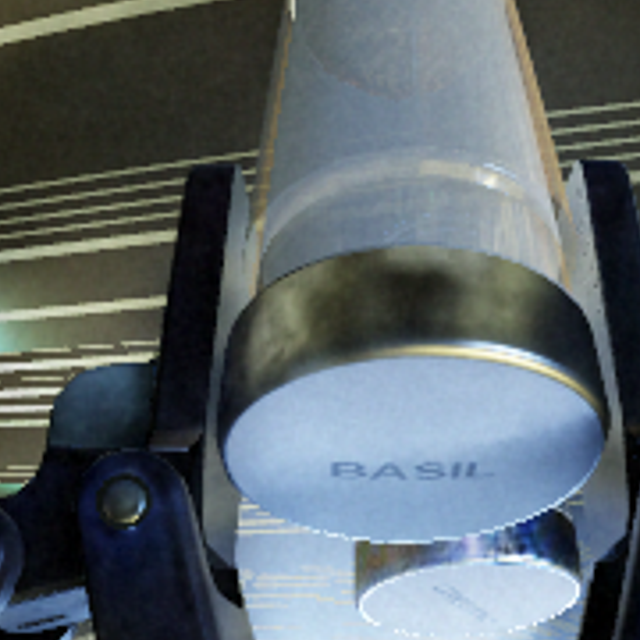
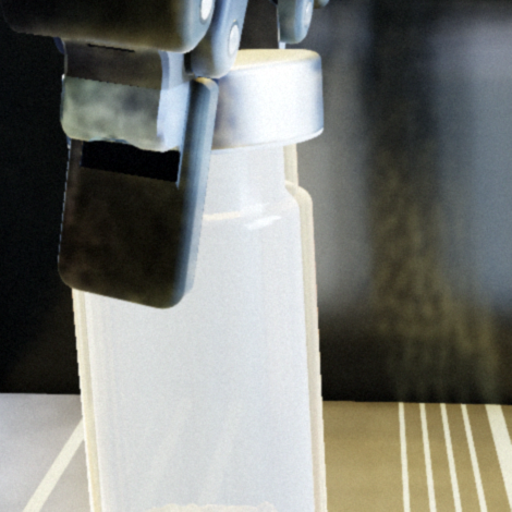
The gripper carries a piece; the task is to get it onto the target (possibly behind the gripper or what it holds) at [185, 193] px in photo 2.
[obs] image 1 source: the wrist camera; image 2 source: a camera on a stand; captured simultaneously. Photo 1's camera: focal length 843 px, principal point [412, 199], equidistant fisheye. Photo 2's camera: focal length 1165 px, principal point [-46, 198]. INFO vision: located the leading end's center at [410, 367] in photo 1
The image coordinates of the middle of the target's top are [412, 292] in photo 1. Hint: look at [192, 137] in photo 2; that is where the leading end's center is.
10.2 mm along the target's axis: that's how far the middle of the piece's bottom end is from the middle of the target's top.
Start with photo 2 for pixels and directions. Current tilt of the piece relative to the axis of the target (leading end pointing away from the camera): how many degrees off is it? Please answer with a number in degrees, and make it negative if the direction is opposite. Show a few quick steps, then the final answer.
If it were straight, the piece would be seen about 82° from end-on
It's seen about 82° from end-on
Its rear end leans 82 - 82 = 0°
Answer: 0

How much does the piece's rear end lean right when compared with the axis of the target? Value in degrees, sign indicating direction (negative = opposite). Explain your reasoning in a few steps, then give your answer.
Leading end at [192, 137]
10 mm back along its center line: [189, 81]
If it were straight, that would be at [188, 81]
The difference has a component of 0.4 px right
At about 5.8 px/mm, that's 0.4 / 5.8 = 0.1 mm
Its rear end leans asin(0.1 / 10) = 1° that way, so its leading end points left
Answer: +1

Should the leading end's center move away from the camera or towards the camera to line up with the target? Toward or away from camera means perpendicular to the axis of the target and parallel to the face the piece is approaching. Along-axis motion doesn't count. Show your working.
Photo 2: leading end at [192, 137], target at [185, 193]
Photo 1: leading end at [410, 367], target at [412, 292]
Let g be the gap along the axis, d the offset away from photo 2's camera, and s the offset to the right in photo 2
s ≈ 1.9 mm
In photo 2 it looks 9.8 mm out along the axis: 0.98 g + 0.18 d = 9.8
In photo 1 it looks -0.7 mm across the axis (right is positive): 0.97 d + 0.26 s = -0.7
Solving: g = 10.2 mm, d = -1.2 mm
Answer: away
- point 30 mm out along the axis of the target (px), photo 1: [423, 506]
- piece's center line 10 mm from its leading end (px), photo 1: [413, 438]
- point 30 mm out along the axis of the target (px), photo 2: [174, 26]
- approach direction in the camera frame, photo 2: [0.10, 0.98, 0.17]
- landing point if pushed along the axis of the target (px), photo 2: [196, 194]
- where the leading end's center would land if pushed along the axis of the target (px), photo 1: [407, 303]
